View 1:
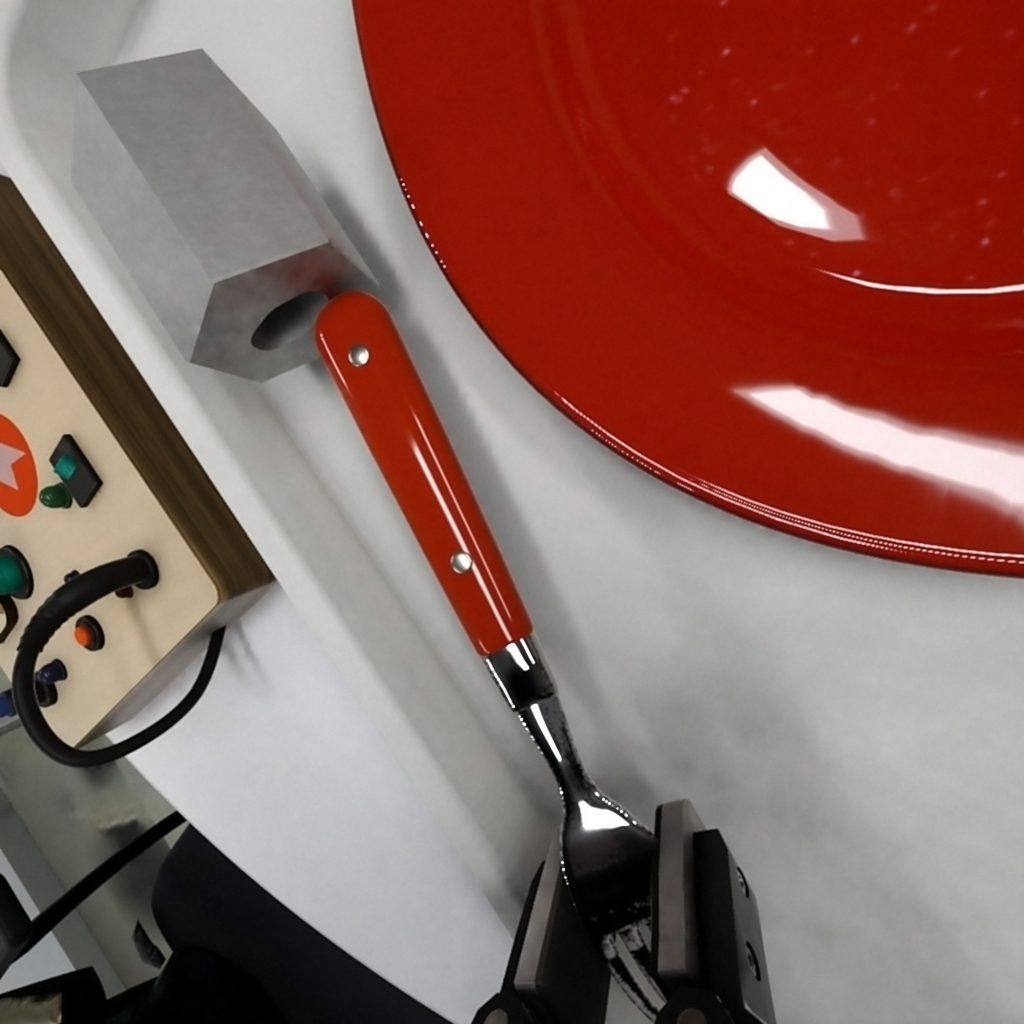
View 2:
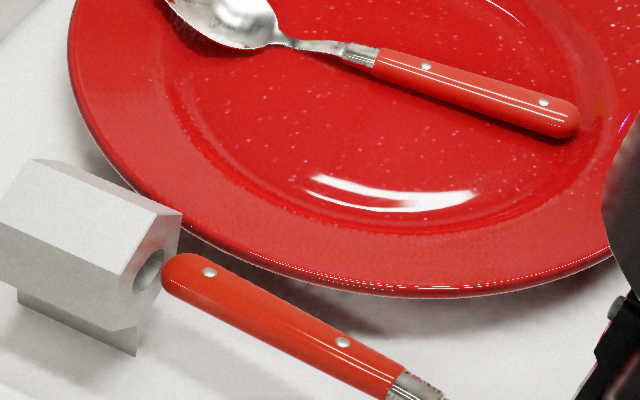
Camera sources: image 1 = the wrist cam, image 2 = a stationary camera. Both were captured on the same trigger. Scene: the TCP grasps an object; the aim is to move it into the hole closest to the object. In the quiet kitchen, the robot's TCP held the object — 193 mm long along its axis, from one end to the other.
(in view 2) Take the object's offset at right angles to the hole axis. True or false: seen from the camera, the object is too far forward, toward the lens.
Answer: False

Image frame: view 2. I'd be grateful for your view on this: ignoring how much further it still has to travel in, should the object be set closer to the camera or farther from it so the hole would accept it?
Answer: closer

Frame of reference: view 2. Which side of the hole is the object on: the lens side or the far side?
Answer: the far side

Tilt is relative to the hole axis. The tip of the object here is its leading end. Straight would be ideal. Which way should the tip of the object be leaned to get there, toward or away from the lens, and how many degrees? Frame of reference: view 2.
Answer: Toward the lens, 7°

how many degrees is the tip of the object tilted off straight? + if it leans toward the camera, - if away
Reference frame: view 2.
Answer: -7°

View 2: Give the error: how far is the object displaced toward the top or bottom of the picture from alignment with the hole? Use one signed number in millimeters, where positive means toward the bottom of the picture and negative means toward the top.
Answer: -4.3 mm

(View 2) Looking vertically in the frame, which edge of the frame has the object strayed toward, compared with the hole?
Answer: The top edge

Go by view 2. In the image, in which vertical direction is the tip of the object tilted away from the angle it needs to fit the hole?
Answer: Up

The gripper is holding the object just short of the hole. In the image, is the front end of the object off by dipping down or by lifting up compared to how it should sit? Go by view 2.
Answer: up
